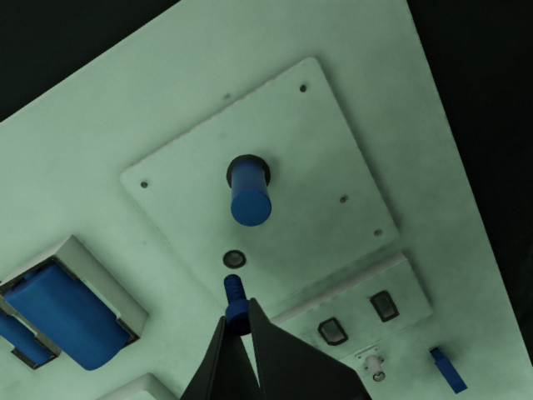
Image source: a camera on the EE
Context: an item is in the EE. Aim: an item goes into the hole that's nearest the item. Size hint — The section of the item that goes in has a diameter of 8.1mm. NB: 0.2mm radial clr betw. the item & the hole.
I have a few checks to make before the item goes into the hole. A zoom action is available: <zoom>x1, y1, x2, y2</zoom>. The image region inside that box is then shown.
<zoom>180, 210, 310, 340</zoom>
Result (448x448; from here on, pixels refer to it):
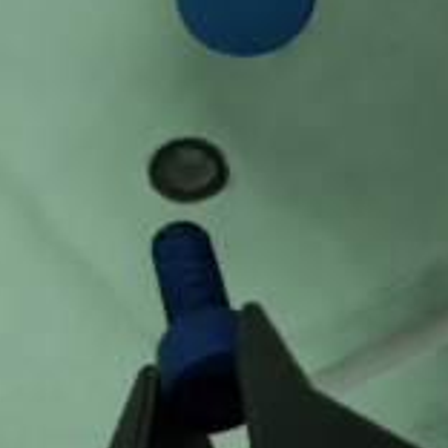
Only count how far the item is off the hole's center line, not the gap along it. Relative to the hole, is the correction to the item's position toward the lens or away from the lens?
Away from the lens
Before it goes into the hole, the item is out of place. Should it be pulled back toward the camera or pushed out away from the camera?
Pushed out
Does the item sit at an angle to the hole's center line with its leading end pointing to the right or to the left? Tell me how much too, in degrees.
left, 10 degrees
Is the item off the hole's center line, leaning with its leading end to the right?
no
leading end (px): (180, 244)
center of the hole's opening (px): (188, 171)
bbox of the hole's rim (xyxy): [162, 148, 215, 193]
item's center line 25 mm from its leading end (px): (215, 375)
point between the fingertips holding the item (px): (228, 371)
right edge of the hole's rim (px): (215, 170)
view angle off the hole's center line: 33 degrees
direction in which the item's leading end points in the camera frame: [-0.25, -0.41, 0.88]
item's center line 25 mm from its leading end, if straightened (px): (179, 373)
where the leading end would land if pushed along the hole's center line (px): (181, 133)
